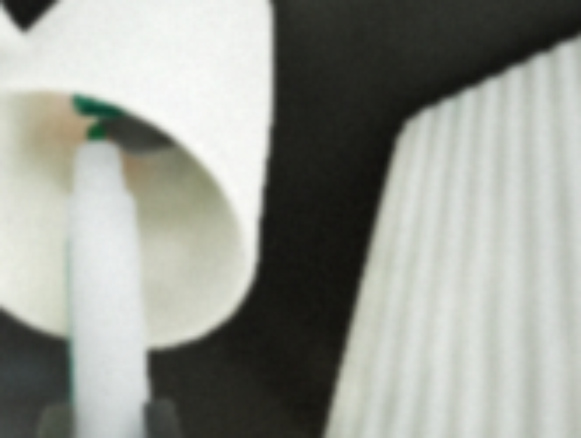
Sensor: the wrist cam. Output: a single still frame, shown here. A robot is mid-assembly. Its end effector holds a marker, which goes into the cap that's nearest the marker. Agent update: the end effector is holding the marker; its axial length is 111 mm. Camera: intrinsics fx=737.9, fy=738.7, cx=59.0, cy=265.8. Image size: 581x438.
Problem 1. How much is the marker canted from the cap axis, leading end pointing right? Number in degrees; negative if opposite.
-4

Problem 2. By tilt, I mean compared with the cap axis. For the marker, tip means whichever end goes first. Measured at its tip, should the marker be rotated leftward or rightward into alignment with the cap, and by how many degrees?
Rightward, 4°

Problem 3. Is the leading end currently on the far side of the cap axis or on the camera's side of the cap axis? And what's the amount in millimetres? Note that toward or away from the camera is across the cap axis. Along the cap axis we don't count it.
Can't tell exactly from this view: probably between 8.0 mm to the camera's side and 8.0 mm to the far side. I'd look again from closer, or from another side.

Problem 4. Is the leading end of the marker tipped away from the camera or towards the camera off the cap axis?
Away

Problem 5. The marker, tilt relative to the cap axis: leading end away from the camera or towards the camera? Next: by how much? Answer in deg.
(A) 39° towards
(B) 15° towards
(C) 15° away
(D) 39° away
C
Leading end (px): (95, 125)
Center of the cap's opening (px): (103, 110)
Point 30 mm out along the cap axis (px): (99, 223)
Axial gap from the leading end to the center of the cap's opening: 5.0 mm
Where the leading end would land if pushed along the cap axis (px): (96, 106)
